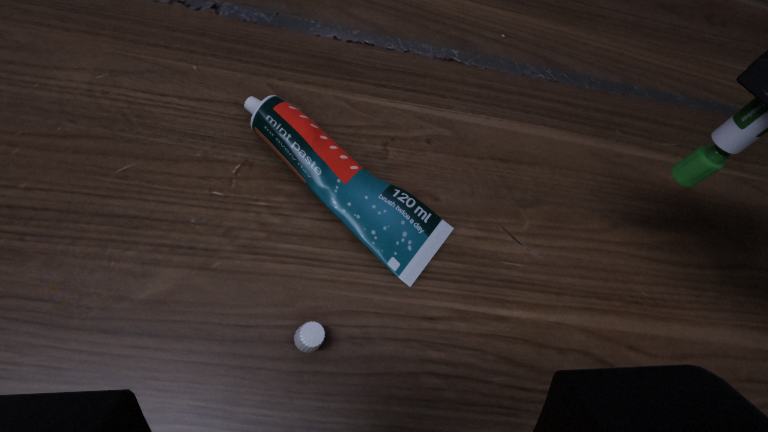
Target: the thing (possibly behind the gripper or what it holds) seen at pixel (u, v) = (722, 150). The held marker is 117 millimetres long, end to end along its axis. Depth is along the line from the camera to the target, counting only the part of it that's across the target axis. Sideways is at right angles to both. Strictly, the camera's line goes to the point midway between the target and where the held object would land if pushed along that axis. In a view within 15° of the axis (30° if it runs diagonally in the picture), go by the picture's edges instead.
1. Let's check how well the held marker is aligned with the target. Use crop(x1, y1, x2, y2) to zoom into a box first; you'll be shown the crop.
crop(668, 80, 768, 180)
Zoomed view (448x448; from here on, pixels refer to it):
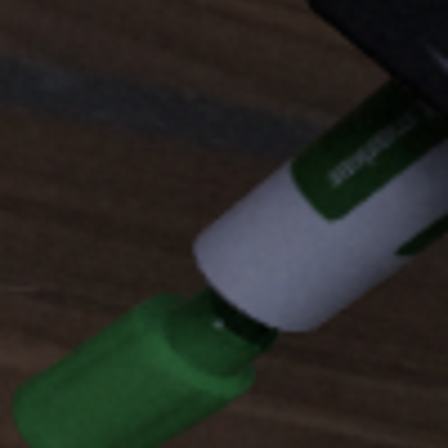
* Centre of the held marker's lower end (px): (254, 282)
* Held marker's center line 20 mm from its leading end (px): (406, 165)
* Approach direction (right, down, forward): [-0.20, 0.46, 0.86]
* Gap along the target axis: 4 mm
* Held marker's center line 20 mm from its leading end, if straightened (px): (411, 177)
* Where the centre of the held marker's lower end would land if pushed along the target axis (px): (223, 303)
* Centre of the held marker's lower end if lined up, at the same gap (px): (274, 293)

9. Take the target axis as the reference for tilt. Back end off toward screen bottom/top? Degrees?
Toward screen top, 4°

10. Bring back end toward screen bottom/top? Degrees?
Toward screen bottom, 4°

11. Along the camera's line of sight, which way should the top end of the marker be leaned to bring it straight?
Toward the camera

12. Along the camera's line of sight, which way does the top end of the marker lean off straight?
Away from the camera

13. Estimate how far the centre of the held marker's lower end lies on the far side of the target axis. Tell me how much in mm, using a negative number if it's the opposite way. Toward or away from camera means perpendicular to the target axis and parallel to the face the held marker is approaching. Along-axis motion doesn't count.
-1

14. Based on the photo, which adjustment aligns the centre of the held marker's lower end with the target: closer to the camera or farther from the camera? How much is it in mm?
Farther, 1 mm
